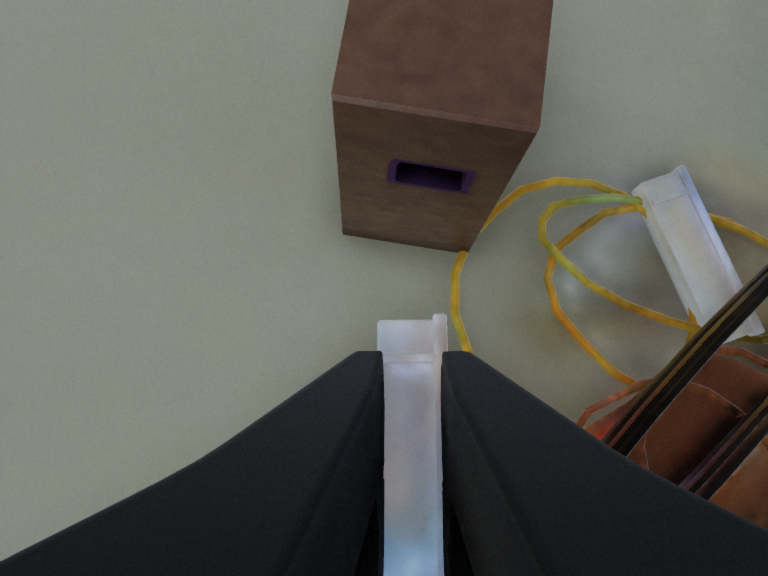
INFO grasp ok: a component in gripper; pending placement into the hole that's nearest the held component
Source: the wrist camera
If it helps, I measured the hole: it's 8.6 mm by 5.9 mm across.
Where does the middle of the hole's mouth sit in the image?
(429, 177)

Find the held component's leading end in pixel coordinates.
(412, 317)

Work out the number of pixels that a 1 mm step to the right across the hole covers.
8.1

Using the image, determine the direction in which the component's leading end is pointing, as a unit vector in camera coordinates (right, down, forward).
[0.00, -0.97, 0.24]

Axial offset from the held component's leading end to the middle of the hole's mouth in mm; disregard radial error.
19 mm

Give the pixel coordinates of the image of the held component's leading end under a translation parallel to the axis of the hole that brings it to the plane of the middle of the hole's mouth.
(434, 162)

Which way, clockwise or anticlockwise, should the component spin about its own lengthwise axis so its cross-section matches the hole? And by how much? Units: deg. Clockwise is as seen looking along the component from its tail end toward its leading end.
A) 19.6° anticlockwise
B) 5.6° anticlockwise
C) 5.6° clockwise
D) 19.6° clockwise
C

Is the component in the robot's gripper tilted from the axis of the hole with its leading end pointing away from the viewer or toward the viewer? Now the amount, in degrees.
0.0°

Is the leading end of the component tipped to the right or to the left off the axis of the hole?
Left

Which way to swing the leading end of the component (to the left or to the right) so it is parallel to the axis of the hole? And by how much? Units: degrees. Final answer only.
Right, 8.7°

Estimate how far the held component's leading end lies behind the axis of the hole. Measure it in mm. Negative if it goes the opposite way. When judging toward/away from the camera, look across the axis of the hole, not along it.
-4

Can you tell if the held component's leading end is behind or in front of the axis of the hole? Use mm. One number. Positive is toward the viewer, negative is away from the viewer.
4
